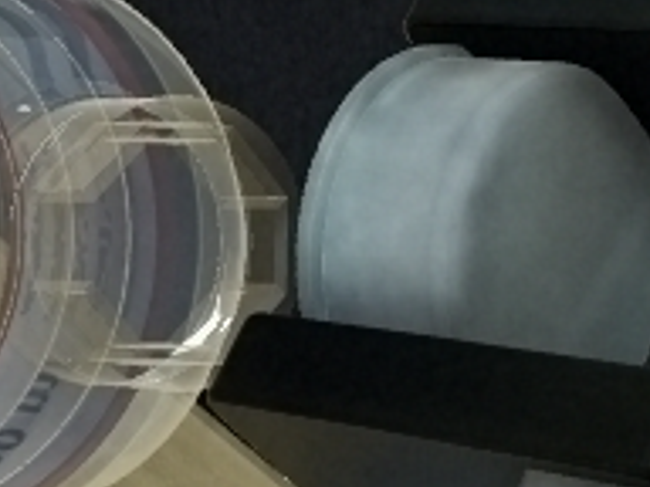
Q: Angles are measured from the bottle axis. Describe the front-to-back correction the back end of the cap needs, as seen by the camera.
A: Leaning toward the camera

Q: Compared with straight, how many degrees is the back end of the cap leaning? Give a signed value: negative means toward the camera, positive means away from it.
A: +11.3°

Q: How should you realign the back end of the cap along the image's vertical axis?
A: Tilt it up
